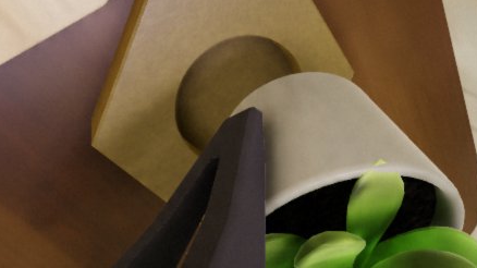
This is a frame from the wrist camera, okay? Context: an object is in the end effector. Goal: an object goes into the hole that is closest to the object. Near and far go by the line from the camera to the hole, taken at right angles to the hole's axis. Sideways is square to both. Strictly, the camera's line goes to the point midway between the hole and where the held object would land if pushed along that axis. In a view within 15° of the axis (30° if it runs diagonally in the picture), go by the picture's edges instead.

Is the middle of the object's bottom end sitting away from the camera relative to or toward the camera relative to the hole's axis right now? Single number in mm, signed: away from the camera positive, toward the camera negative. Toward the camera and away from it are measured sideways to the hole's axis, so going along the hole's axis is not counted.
+2

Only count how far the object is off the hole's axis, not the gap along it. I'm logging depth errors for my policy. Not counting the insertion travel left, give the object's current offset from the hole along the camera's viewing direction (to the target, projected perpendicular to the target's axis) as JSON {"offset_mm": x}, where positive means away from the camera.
{"offset_mm": 2}

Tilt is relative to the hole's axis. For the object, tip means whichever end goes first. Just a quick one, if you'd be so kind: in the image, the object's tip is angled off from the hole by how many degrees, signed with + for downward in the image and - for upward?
-21°

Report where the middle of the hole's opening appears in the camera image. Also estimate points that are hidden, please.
(245, 103)

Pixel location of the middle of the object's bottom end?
(299, 135)

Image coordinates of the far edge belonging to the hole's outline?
(287, 137)

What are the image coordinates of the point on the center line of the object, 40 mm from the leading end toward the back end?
(331, 226)

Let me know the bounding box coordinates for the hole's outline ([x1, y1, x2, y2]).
[175, 35, 304, 165]

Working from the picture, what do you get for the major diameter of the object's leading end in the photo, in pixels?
152 px

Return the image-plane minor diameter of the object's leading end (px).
112 px

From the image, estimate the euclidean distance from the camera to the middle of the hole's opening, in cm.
17.2 cm

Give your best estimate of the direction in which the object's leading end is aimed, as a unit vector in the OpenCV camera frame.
[-0.22, -0.51, 0.83]

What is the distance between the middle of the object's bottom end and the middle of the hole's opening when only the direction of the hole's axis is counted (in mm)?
44 mm

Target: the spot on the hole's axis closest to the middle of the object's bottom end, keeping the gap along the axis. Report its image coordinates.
(288, 141)

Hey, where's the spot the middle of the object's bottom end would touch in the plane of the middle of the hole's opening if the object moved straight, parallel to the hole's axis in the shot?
(254, 98)

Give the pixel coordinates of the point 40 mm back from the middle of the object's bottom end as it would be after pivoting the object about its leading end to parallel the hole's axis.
(368, 191)
